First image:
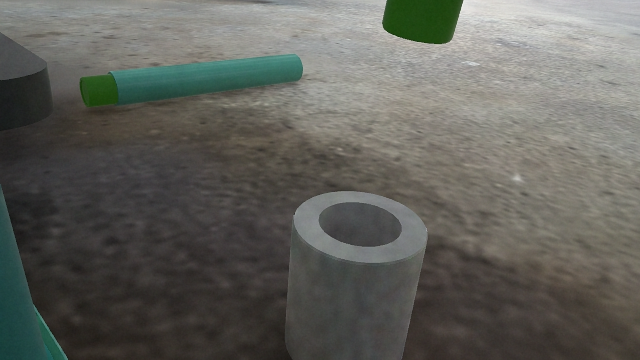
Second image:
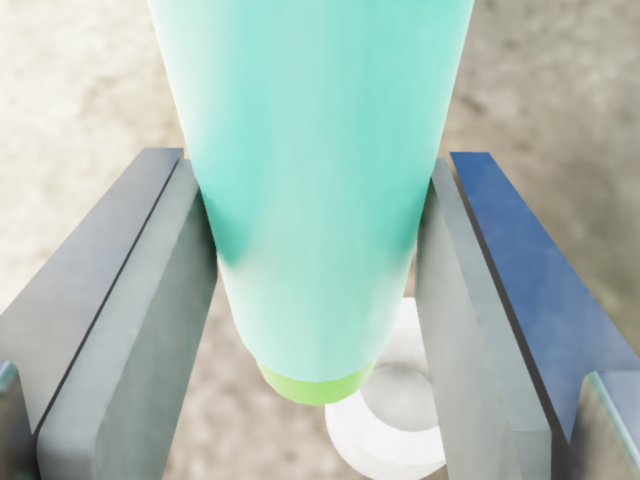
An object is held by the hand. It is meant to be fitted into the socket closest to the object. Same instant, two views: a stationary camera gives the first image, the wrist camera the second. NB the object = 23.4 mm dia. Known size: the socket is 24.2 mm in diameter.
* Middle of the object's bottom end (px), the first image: [416, 33]
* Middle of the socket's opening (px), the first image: [360, 222]
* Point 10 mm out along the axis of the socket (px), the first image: [364, 192]
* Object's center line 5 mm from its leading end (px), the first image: [421, 14]
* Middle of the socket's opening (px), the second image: [410, 378]
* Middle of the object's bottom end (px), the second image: [316, 347]
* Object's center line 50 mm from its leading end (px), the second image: [313, 181]
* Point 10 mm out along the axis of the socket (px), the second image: [415, 368]
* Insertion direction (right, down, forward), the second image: [0.00, 0.38, 0.92]
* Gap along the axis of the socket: 51.1 mm
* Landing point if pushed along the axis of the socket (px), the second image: [318, 403]
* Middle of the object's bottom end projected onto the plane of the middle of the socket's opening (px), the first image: [389, 194]
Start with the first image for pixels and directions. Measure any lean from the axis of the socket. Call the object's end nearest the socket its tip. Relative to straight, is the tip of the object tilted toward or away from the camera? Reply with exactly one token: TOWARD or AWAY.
AWAY
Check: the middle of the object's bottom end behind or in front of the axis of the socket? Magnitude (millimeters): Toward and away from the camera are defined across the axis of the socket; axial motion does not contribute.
Behind, 20.6 mm
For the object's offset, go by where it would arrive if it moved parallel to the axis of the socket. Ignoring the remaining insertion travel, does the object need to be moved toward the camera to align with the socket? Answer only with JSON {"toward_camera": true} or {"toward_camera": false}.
{"toward_camera": true}
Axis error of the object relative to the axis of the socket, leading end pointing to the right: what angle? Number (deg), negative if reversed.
-4
